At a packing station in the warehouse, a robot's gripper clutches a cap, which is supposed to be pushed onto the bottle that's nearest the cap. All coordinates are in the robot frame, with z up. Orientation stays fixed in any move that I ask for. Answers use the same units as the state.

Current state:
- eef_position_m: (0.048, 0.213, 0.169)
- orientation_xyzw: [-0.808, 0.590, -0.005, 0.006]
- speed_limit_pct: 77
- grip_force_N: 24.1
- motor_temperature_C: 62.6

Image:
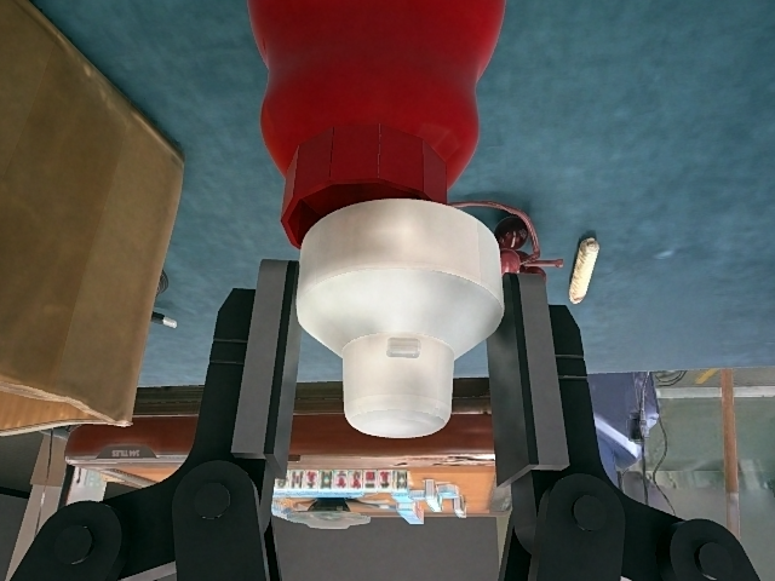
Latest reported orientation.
[-0.808, 0.590, -0.005, 0.006]

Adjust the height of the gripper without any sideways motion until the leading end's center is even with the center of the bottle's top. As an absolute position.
(0.048, 0.213, 0.164)
